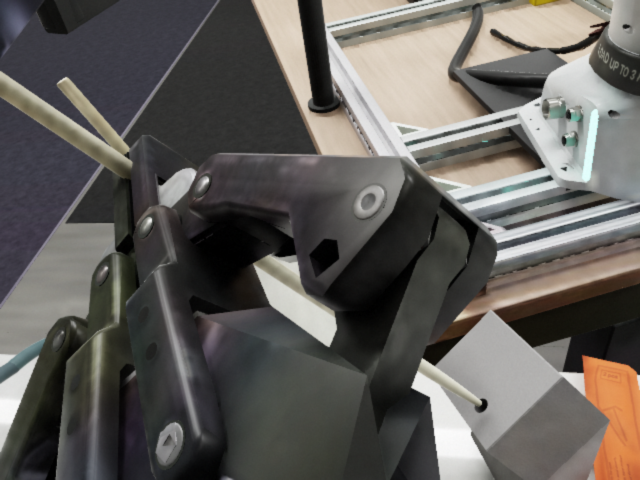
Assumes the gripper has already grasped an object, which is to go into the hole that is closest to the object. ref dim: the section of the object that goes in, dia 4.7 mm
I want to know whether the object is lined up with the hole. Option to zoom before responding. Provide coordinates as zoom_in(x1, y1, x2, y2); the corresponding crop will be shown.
zoom_in(430, 340, 530, 440)
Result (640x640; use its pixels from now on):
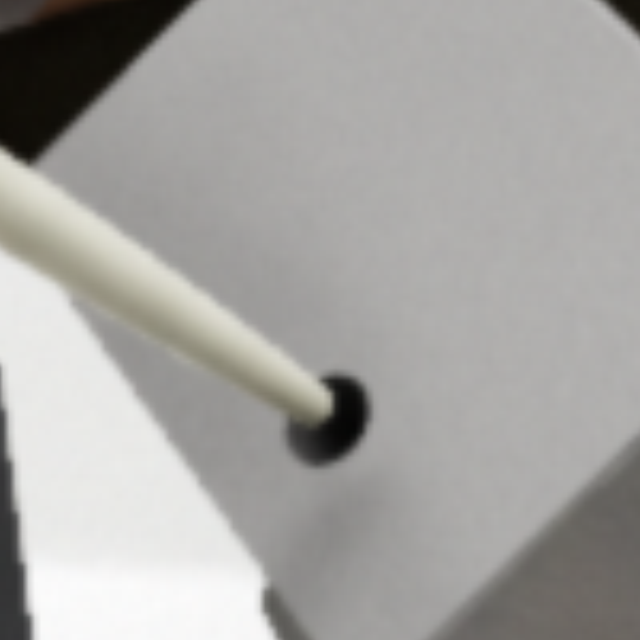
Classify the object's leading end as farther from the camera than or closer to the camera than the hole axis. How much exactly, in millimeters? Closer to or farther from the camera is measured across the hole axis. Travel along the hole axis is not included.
3.9 mm closer
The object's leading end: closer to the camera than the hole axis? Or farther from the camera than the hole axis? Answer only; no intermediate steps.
closer
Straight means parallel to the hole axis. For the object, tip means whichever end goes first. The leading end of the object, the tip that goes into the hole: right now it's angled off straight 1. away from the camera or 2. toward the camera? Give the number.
1
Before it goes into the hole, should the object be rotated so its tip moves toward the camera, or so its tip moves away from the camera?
It should be rotated so its tip moves toward the camera.
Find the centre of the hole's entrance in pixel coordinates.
(327, 420)
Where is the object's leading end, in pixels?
(317, 408)
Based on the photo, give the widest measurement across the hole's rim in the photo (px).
100
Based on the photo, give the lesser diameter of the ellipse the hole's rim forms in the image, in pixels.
76
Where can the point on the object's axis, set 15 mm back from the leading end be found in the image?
(181, 317)
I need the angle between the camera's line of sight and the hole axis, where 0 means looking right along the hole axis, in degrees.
45
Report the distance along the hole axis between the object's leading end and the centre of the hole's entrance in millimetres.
5.1 mm
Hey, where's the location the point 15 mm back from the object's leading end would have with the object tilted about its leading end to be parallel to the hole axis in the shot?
(176, 294)
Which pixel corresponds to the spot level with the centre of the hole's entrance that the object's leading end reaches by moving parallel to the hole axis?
(364, 446)
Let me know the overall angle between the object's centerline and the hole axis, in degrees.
7
